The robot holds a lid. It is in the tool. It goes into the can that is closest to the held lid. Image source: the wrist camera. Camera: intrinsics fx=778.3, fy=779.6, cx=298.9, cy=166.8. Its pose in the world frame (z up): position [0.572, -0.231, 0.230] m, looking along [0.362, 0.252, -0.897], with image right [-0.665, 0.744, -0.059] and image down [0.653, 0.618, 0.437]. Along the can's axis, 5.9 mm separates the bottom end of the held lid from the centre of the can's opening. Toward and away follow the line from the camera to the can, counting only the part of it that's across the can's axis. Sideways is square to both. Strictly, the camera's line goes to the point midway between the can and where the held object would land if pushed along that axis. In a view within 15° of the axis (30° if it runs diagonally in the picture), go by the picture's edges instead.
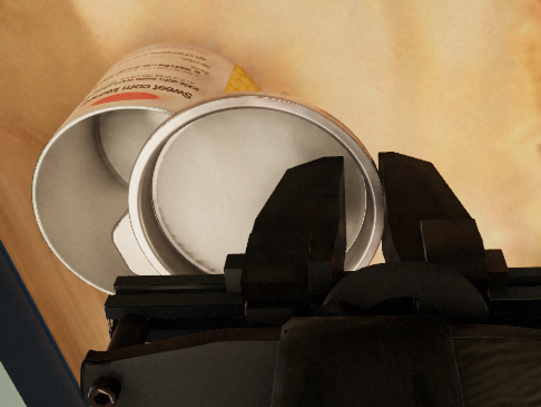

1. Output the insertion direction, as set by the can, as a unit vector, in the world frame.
[0.00, 0.00, -1.00]
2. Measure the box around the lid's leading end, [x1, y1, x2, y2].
[150, 96, 368, 284]
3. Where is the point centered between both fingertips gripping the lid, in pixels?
[363, 197]
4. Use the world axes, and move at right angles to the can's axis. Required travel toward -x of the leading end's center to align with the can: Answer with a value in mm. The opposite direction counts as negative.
-27.2
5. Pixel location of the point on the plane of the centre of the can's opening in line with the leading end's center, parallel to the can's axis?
[261, 185]
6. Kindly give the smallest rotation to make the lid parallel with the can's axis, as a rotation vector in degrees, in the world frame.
[1, -1, 0]
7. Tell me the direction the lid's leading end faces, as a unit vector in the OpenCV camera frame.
[0.05, -0.47, 0.88]
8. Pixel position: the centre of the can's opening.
[143, 210]
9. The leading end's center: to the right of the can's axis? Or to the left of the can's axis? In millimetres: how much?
right, 26.4 mm
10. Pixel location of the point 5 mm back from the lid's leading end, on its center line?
[257, 206]
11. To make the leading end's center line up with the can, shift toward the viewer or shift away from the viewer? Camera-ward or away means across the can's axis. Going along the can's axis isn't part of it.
away
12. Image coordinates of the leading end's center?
[259, 196]
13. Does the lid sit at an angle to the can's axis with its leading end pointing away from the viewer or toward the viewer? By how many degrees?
toward, 2°
